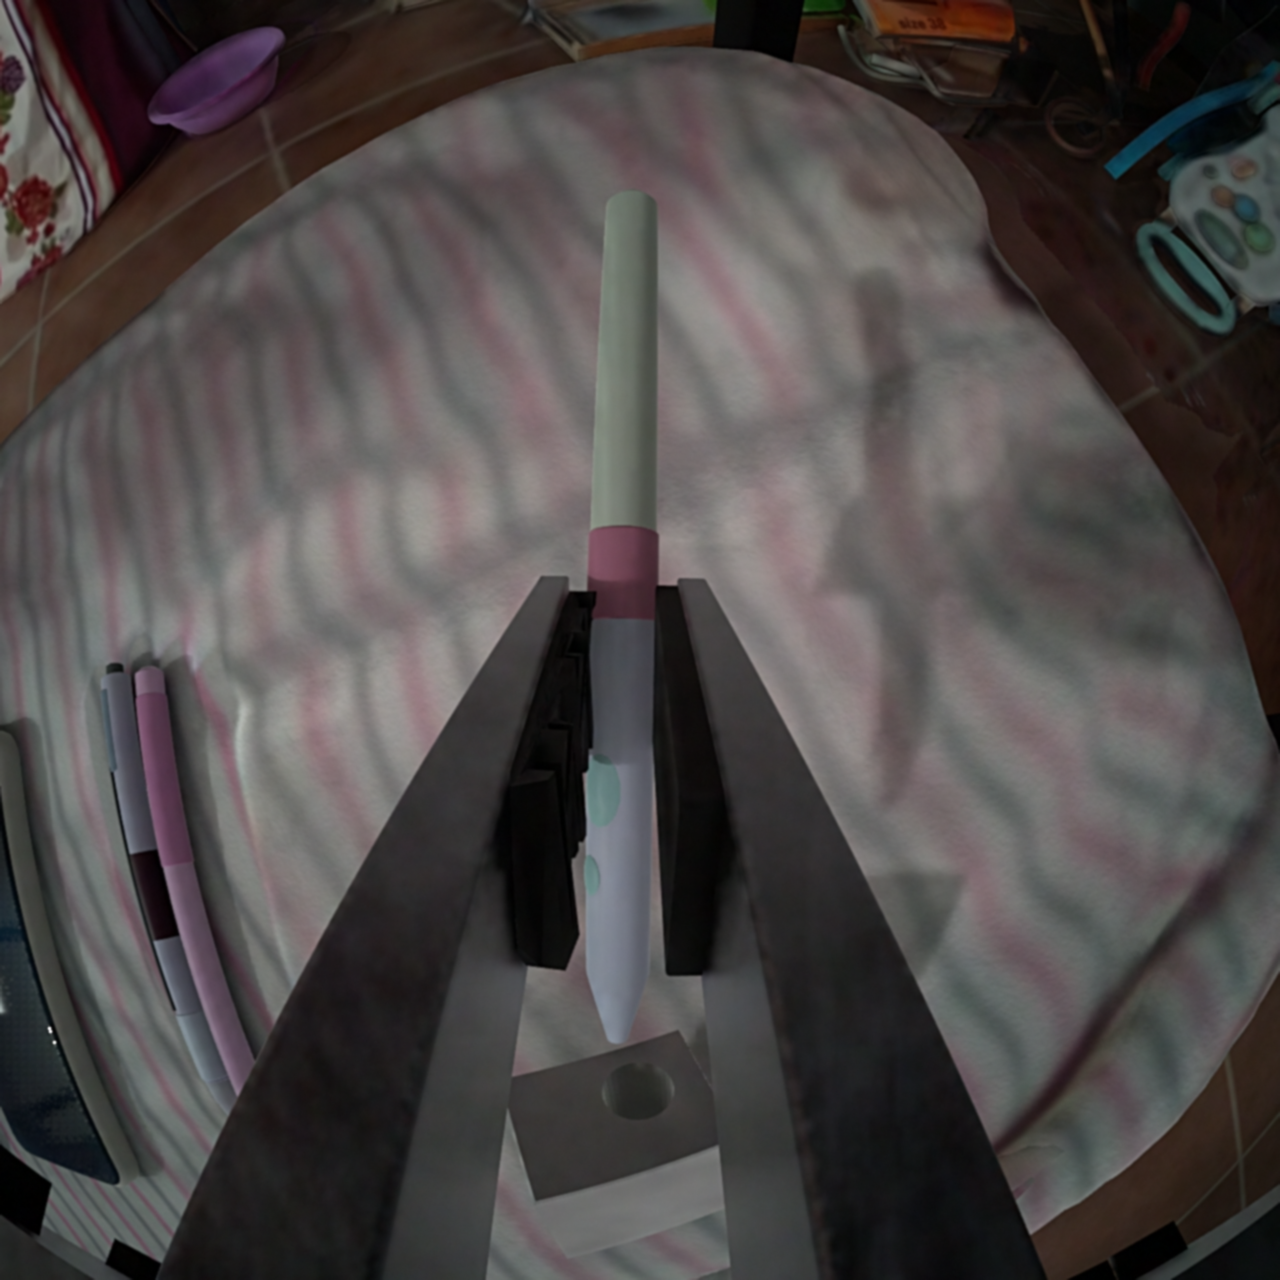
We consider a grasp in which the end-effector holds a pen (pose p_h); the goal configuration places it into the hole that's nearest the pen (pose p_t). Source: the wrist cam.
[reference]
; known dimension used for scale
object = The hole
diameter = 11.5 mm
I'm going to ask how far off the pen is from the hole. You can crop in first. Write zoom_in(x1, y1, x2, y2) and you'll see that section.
zoom_in(490, 900, 800, 1210)
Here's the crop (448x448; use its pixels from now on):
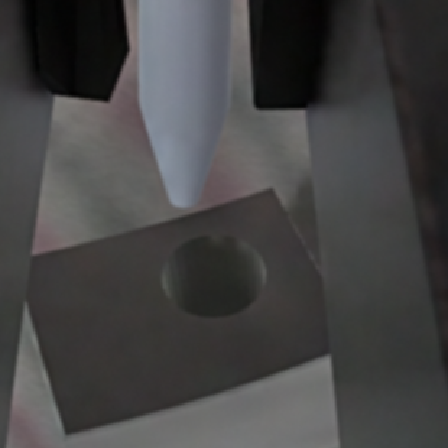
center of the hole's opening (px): (213, 275)
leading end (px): (184, 199)
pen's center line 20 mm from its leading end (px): (185, 32)
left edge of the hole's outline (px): (162, 281)
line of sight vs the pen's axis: 56 degrees
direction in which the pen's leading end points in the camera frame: [-0.02, 1.00, -0.04]

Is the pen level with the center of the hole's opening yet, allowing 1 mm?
no
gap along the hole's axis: 0.0132 m
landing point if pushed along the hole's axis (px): (193, 260)

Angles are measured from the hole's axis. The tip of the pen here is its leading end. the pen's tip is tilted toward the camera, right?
yes

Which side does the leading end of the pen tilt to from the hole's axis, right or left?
left

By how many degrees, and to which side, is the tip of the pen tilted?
6° to the left

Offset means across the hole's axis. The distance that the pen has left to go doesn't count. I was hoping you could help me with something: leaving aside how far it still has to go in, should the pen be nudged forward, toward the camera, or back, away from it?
forward

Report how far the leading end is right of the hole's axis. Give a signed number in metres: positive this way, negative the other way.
-0.0020

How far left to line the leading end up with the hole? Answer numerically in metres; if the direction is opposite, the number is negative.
-0.0020
